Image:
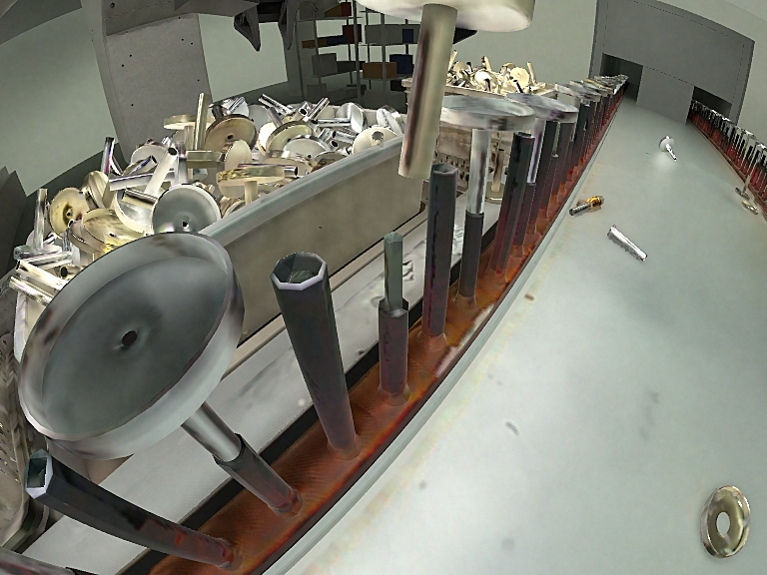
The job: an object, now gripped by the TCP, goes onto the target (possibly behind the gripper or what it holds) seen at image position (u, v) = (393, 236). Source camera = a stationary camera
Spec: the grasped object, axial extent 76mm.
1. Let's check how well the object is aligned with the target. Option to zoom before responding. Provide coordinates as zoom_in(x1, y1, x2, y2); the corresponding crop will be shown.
zoom_in(280, 50, 480, 250)
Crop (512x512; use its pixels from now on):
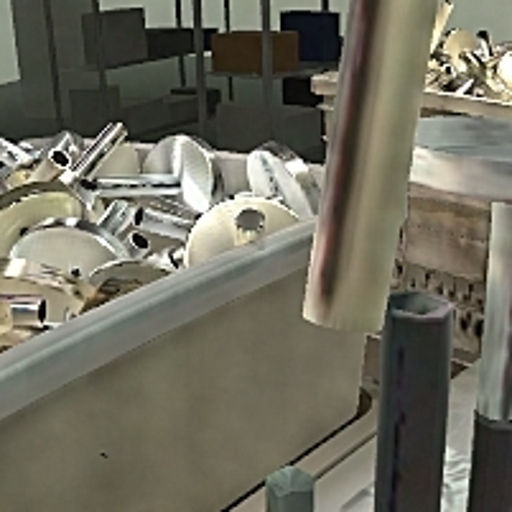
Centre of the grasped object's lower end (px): (342, 320)
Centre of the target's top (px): (290, 478)
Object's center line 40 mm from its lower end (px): (384, 61)
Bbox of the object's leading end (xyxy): [302, 309, 382, 332]
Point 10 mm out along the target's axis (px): (289, 426)
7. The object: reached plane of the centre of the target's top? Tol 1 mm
No
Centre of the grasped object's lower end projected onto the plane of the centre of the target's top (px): (339, 468)
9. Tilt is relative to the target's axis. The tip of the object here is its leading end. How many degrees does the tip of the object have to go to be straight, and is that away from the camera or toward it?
10°, away from the camera
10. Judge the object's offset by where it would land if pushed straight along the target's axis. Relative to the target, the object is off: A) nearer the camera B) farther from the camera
B
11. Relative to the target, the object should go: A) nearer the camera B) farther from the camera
A
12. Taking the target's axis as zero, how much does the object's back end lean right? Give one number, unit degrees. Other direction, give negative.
8
